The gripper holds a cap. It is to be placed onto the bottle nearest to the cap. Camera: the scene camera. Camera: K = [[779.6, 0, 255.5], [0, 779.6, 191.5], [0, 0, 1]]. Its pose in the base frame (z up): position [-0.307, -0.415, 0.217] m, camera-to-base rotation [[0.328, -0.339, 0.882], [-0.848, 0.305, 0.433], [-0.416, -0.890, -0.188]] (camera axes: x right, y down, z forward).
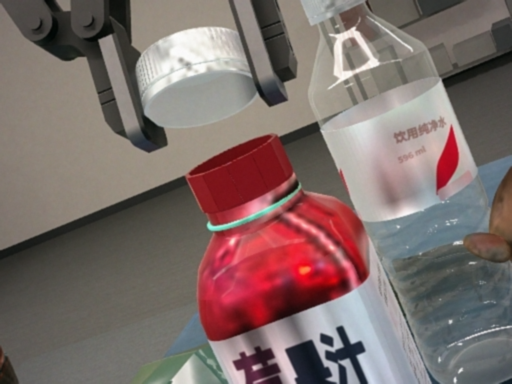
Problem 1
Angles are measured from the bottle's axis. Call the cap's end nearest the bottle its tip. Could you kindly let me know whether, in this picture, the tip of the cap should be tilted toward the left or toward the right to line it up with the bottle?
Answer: The tip should be tilted toward the right.
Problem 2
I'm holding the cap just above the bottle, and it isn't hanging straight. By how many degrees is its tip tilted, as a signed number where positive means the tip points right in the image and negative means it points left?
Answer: -9°
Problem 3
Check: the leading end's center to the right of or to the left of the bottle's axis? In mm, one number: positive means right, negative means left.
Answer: -0.4
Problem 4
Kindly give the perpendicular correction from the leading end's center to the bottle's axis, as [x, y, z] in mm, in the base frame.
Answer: [-0.2, -0.5, 0.0]
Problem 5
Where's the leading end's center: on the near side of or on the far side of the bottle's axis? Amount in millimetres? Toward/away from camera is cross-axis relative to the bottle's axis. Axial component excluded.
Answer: Can't tell exactly from this view: probably between 7.0 mm to the near side and 5.0 mm to the far side. I'd look again from closer, or from another side.
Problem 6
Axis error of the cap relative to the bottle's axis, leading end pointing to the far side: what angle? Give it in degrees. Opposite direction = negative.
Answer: -28
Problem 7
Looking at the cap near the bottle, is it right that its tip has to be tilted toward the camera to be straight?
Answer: No
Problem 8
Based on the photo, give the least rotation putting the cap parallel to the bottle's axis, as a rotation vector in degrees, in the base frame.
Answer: [4, -29, 0]
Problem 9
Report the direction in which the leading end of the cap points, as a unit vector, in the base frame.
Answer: [-0.49, -0.07, -0.87]
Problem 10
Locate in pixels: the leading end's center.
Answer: [203, 100]
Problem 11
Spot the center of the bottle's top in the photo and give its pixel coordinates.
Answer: [230, 155]
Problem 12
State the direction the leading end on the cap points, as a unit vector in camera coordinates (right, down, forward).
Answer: [0.26, 0.92, -0.30]
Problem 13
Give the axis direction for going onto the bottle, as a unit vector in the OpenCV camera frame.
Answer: [0.42, 0.89, 0.19]
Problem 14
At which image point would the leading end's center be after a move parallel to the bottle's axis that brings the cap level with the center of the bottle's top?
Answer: [229, 155]
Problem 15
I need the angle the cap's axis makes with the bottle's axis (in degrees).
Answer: 29 deg
